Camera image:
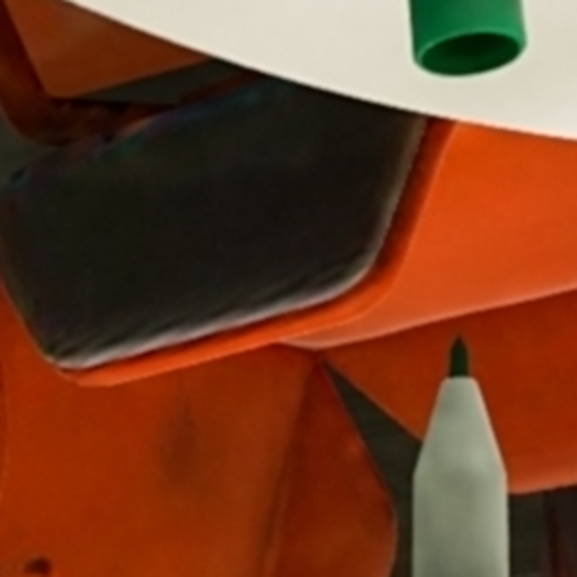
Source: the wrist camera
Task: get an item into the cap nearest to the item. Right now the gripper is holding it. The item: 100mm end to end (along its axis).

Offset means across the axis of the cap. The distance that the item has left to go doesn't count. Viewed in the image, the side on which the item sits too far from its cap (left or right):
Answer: Left

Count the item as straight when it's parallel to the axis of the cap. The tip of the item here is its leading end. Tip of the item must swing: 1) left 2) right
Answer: 1

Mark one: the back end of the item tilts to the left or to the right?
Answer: left
